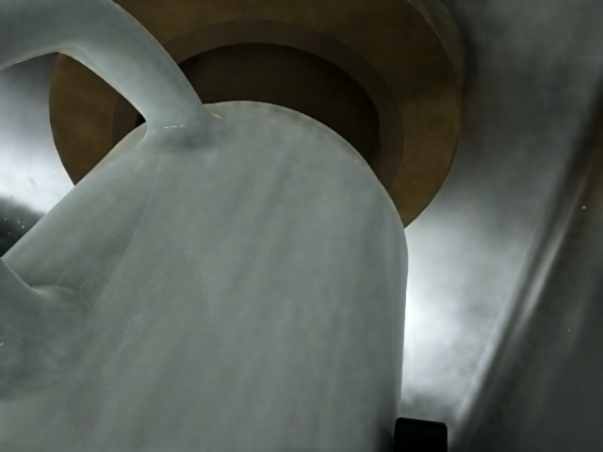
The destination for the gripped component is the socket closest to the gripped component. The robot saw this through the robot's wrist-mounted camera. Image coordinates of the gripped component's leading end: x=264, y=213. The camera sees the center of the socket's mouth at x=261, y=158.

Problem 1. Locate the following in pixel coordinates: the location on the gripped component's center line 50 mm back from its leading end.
x=192, y=376

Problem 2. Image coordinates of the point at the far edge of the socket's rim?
x=260, y=239

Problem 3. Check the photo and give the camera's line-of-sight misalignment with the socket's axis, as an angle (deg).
40°

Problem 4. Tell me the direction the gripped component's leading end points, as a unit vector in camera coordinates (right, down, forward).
[0.22, -0.63, 0.74]

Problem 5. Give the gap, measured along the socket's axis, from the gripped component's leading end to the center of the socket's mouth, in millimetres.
28.2 mm

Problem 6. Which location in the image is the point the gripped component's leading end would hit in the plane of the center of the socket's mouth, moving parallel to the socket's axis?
x=265, y=146

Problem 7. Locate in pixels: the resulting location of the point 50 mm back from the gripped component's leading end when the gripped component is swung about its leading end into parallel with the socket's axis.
x=262, y=397

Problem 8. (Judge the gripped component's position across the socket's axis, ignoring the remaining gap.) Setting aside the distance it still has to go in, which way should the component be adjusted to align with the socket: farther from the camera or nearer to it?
Farther

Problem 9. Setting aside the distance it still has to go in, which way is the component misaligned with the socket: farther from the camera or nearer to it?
Nearer

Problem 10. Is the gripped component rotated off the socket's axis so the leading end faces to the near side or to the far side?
Far side

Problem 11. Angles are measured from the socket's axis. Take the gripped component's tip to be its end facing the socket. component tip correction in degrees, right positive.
-15

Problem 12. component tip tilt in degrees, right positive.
15

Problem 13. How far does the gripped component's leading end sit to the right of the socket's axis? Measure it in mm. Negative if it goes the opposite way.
1.3

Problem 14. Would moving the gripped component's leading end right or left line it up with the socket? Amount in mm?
Left, 1.3 mm
